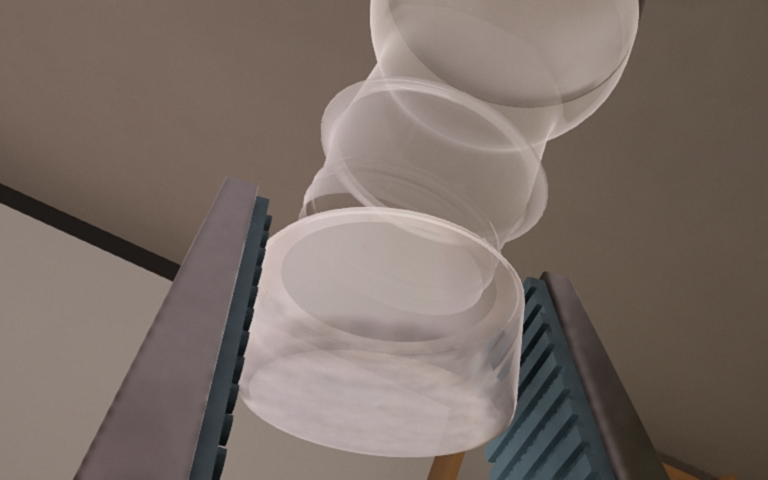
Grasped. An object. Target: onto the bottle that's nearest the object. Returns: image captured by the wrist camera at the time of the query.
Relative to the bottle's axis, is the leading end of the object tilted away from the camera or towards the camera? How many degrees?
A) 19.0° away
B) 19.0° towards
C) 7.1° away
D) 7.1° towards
C
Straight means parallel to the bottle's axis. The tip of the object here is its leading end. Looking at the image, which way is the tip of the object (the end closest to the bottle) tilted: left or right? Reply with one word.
left
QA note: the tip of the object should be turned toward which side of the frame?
Right
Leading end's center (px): x=387, y=289
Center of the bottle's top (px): x=394, y=244
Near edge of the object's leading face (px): x=420, y=207
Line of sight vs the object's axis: 57.5°
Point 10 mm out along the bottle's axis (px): x=371, y=294
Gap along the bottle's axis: 8.1 mm
